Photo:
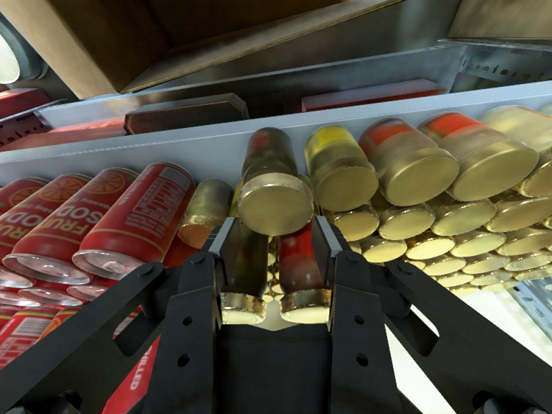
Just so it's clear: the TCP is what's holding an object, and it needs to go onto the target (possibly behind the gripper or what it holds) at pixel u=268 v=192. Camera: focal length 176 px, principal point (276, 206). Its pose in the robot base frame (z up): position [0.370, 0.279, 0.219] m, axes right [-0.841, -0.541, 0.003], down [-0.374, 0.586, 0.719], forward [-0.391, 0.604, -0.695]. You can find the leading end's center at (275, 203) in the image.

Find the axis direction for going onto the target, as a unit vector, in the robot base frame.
[0.00, 0.00, -1.00]

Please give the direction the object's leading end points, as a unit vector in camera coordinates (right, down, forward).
[-0.01, -0.72, 0.70]

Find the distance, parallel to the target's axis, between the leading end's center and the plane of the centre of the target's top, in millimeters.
22.5 mm

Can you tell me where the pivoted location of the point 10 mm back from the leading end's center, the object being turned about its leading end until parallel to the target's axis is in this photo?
(275, 213)

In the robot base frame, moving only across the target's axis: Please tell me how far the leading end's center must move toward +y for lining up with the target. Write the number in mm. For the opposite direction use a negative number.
11.1

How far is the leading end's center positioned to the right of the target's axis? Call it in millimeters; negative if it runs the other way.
5.2

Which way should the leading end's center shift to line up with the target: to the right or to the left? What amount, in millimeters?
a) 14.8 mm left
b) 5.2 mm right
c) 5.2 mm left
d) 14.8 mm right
c

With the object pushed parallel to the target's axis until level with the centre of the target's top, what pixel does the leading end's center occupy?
(275, 182)

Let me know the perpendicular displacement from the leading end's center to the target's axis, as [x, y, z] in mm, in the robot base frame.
[-0.6, 11.1, 0.0]

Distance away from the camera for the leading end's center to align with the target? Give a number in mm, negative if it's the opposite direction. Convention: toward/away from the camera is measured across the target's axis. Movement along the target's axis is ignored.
9.8
